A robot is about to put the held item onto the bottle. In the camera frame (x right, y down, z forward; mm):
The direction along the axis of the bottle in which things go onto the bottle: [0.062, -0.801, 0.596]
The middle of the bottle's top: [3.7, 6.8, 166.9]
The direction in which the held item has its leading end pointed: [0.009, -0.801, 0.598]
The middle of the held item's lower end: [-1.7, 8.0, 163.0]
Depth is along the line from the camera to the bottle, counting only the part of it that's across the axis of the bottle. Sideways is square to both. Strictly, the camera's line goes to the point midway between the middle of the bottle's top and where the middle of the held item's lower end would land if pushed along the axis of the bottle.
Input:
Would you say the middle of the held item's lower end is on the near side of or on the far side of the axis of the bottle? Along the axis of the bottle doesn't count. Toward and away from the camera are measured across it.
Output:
Near side
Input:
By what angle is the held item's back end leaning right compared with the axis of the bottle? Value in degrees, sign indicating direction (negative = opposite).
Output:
3
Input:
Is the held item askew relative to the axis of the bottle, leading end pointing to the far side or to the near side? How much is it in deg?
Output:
0 degrees
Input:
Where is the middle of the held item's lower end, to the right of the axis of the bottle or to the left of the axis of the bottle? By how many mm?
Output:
Left, 5 mm
